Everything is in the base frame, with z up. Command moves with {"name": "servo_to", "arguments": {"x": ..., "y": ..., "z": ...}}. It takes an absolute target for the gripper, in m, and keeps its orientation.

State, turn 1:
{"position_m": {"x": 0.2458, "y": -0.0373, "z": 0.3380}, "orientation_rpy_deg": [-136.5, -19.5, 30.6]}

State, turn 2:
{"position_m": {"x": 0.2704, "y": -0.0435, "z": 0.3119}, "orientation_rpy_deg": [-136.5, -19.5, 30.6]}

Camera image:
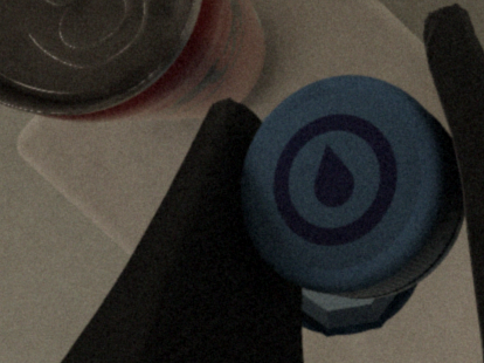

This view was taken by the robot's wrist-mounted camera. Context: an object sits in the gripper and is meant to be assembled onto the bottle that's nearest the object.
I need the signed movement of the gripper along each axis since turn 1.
{"x": 0.0246, "y": -0.0062, "z": -0.0261}

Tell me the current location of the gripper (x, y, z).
{"x": 0.2704, "y": -0.0435, "z": 0.3119}

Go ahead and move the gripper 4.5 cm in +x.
{"name": "servo_to", "arguments": {"x": 0.3154, "y": -0.0435, "z": 0.3119}}

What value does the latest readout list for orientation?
[-136.5, -19.5, 30.6]
